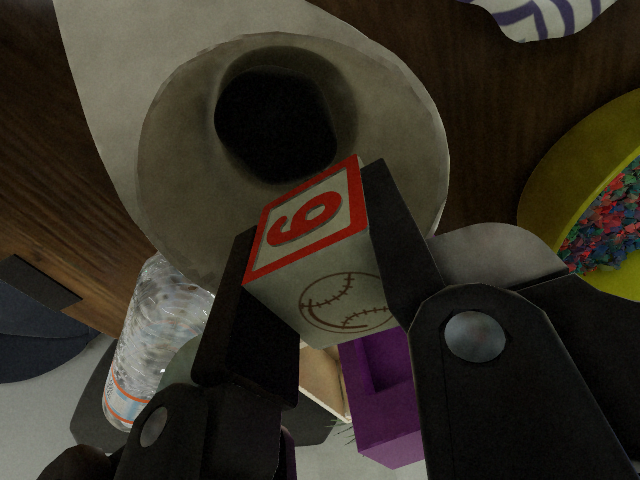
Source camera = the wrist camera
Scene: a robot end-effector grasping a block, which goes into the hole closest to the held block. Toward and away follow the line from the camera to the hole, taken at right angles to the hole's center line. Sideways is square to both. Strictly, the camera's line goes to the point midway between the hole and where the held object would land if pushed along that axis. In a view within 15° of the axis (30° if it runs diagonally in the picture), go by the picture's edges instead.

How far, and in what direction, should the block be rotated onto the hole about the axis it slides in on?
10 degrees counterclockwise

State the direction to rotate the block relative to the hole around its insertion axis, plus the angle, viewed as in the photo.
counterclockwise, 10°

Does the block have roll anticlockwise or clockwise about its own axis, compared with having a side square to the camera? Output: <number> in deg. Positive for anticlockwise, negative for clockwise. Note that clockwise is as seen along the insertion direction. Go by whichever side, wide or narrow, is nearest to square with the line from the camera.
-25

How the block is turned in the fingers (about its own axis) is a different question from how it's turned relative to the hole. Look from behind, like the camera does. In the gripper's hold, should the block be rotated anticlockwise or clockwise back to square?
It should be rotated anticlockwise by 2 degrees.

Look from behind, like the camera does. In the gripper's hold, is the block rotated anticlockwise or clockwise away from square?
It's rotated clockwise by 2 degrees.

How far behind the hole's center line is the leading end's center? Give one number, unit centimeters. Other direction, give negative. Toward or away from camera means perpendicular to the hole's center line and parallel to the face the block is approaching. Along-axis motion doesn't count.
-0.9

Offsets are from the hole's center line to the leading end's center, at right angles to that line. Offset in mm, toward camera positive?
9 mm
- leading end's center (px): (361,288)
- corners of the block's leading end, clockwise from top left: (317,269), (401,233), (428,317), (315,351)
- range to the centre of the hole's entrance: 11.5 cm
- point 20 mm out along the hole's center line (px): (374,306)
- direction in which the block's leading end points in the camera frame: [0.54, 0.64, 0.54]
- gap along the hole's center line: 4.0 cm
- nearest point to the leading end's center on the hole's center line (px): (347,272)
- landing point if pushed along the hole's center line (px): (410,350)
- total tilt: 1°
